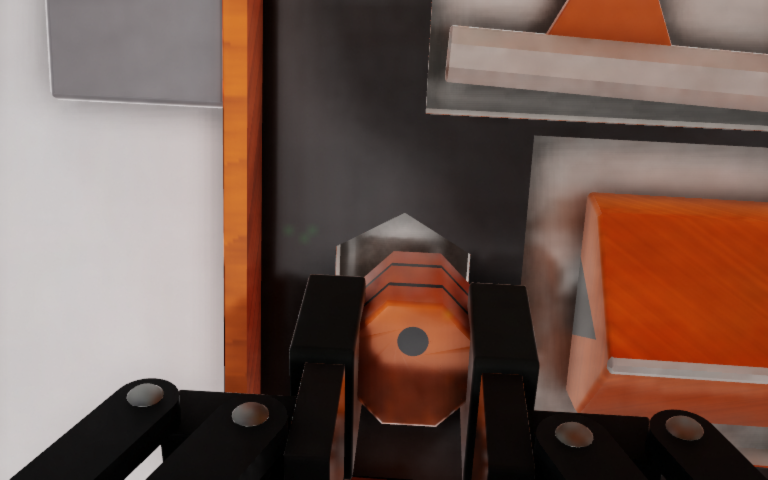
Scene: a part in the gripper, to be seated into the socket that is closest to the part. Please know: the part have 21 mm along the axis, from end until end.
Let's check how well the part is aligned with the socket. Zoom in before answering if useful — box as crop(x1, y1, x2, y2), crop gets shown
crop(280, 130, 570, 420)
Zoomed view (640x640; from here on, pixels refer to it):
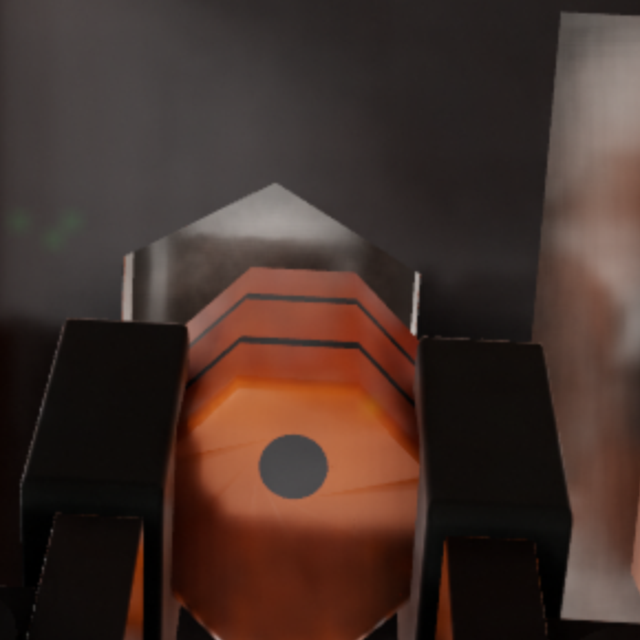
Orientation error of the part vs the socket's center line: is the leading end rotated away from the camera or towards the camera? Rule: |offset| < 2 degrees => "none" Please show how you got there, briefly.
Leading end at (297, 385)
20 mm back along its center line: (290, 514)
If it were straight, that would be at (286, 517)
The difference has a component of 3.1 px towards the camera
At about 18.08 px/mm, that's 3.1 / 18.08 = 0.2 mm
Its tail end leans asin(0.2 / 20) = 1° that way, so its leading end points away from the camera
Final answer: none
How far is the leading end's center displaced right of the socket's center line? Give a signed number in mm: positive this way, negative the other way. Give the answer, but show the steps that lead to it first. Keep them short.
Leading end at (297, 385), socket at (267, 347)
Gap along the axis ≈ 1.0 mm
Pushed straight in, it lands at (297, 379)
Its miss has a component of 33.2 px right
Scale that way ≈ 16.3 px/mm
Offset = 33.2 / 16.3 = 2.0 mm
Final answer: +2.0
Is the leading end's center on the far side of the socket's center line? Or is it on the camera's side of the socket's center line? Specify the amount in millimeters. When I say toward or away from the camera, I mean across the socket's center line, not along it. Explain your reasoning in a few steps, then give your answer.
Leading end at (297, 385), socket at (267, 347)
Gap along the axis ≈ 1.0 mm
Pushed straight in, it lands at (297, 379)
Its miss has a component of 29.0 px away from the camera
Scale that way ≈ 15.42 px/mm
Offset = 29.0 / 15.42 = 1.9 mm
Final answer: far side, 1.9 mm
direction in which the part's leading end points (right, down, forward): [0.05, -0.26, 0.96]
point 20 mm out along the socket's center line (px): (251, 471)
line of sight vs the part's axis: 19 degrees
